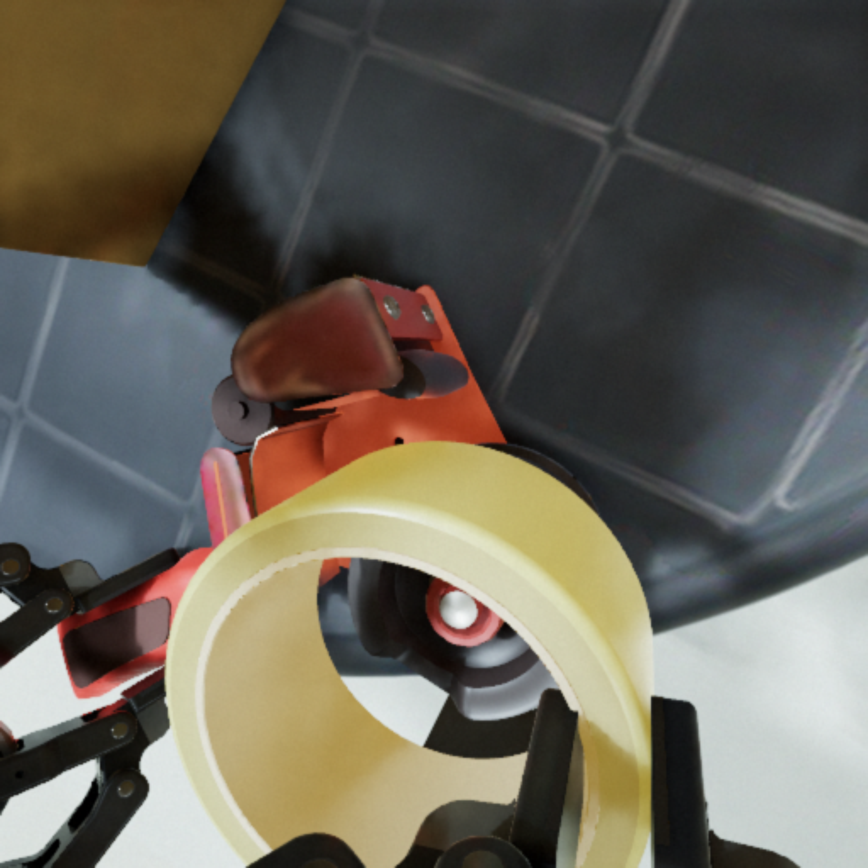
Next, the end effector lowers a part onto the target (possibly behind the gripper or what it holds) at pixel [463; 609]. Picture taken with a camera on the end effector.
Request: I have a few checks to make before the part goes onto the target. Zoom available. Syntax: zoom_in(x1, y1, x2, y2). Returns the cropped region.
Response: zoom_in(280, 300, 810, 830)
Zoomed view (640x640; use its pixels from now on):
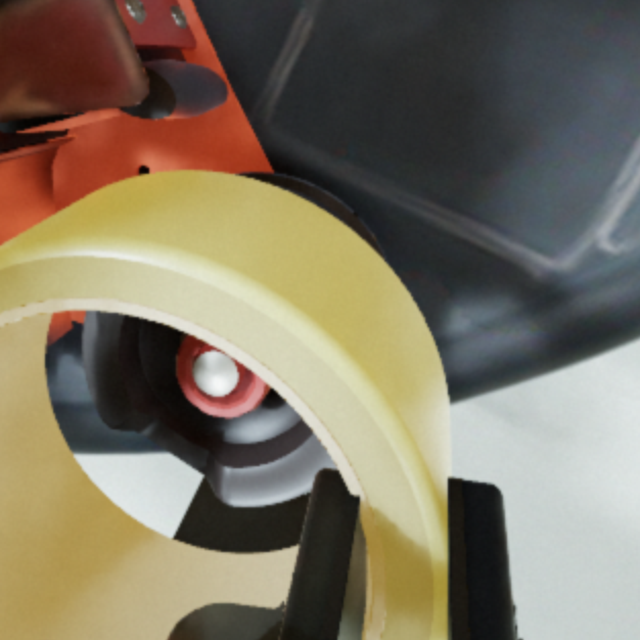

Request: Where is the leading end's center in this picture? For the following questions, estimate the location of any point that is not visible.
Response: (206, 392)

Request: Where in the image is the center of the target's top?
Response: (221, 373)

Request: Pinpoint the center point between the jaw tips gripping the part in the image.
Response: (406, 535)

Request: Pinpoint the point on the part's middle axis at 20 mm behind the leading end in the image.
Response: (176, 443)

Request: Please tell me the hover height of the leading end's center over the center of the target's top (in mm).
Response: 18.6

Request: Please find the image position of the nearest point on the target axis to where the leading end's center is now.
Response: (200, 406)

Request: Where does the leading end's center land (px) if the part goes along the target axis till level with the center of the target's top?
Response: (226, 361)

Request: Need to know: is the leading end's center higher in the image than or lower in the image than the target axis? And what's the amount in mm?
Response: 3.3 mm higher

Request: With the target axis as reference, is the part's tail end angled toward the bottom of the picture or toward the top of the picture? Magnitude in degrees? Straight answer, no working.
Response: 5 degrees down
